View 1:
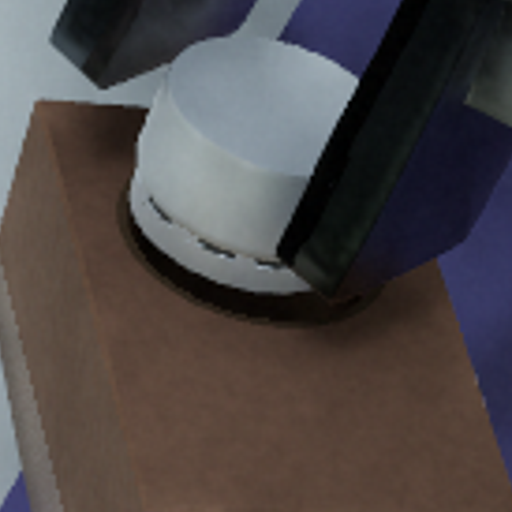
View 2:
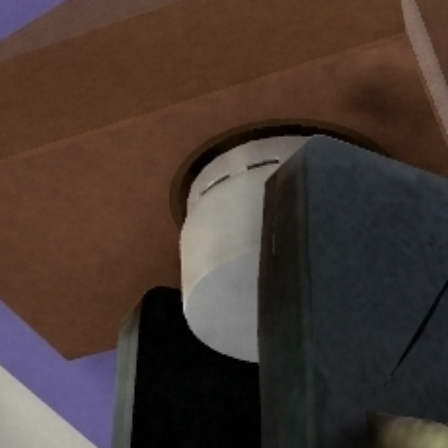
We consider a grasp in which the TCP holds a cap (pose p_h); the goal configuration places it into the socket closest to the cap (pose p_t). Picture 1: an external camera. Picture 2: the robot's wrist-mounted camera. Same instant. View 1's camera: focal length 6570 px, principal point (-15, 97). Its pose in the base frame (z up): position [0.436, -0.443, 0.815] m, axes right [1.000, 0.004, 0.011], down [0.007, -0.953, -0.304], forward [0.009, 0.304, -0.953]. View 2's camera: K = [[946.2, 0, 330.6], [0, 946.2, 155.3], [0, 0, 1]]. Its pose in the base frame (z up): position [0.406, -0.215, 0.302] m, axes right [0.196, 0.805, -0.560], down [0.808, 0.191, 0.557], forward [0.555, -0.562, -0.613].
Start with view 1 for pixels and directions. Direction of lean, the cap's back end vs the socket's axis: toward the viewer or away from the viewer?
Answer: Away
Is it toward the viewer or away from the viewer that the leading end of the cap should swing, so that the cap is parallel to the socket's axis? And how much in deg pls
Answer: Away, 2.5 degrees
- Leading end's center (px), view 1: (238, 222)
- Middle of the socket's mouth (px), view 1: (253, 236)
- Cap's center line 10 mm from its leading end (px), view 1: (270, 135)
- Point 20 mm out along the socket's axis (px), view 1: (307, 63)
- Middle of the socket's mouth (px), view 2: (288, 203)
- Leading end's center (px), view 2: (286, 201)
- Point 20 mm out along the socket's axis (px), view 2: (292, 365)
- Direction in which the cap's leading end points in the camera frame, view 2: [-0.09, -0.74, 0.66]
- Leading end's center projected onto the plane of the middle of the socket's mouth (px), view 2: (286, 193)
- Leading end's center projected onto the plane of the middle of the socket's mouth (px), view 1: (235, 232)
